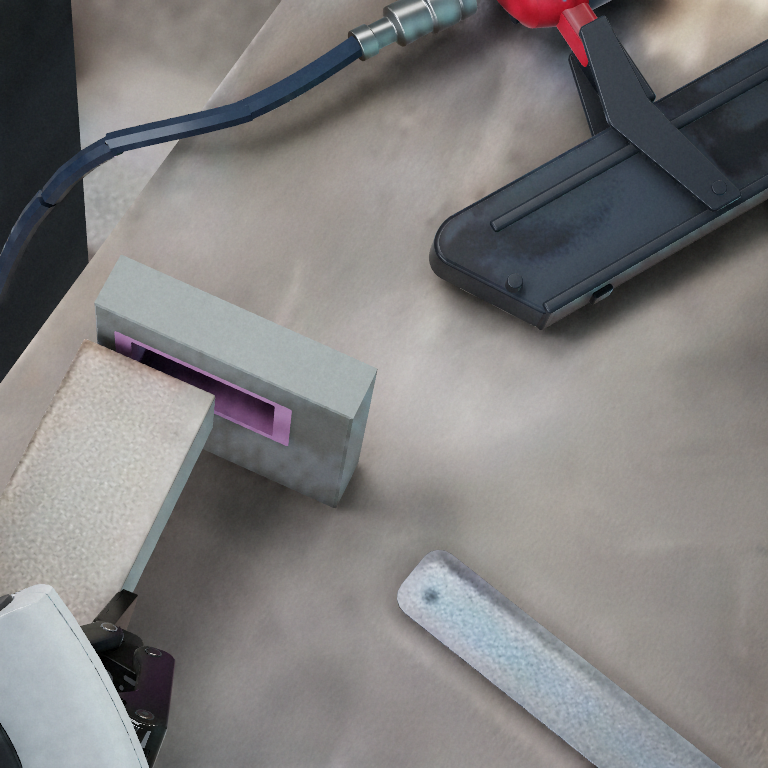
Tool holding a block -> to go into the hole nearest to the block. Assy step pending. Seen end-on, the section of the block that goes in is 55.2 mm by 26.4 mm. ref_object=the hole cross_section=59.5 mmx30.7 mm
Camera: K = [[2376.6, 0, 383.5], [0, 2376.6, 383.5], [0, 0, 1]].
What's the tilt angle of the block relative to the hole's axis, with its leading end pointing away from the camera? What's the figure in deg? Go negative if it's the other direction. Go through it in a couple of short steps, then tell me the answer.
If it were straight, the block would be seen about 70° from end-on
It's seen about 65° from end-on
Its back end leans 70 - 65 = 5° towards the camera, so its leading end points away from the camera
Answer: 5
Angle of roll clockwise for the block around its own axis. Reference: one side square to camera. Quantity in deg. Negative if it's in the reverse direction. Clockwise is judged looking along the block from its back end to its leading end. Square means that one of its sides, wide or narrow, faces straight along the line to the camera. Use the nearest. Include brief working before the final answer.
Across its leading end, its midline runs from [84, 354] to [215, 411]
Square to the camera, that would run from [85, 347] to [213, 417]
So it's rolled about 12° counterclockwise
Answer: -12
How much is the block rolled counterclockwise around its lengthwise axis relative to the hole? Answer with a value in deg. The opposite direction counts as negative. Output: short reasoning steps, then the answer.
Across its leading end, its midline runs from [84, 354] to [215, 411]
Matched to the hole, that would run from [84, 353] to [215, 411]
So it's rolled about 1° counterclockwise
Answer: 1
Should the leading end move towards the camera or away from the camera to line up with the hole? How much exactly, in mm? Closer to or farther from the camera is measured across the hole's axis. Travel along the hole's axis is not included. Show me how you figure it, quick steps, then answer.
Leading end at [149, 382], hole at [202, 389]
Gap along the axis ≈ 5.4 mm
Pushed straight in, it lands at [155, 370]
Its miss has a component of 4.9 px away from the camera
Scale that way ≈ 0.91 px/mm
Offset = 4.9 / 0.91 = 5.4 mm
Answer: Towards, 5.4 mm
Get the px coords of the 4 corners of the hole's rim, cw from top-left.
[131, 341], [275, 406], [272, 436], [132, 373]
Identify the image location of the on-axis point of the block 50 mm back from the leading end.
[90, 490]
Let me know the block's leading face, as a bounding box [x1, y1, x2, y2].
[84, 337, 216, 427]
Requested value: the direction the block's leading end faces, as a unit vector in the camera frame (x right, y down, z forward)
[0.39, -0.79, 0.47]
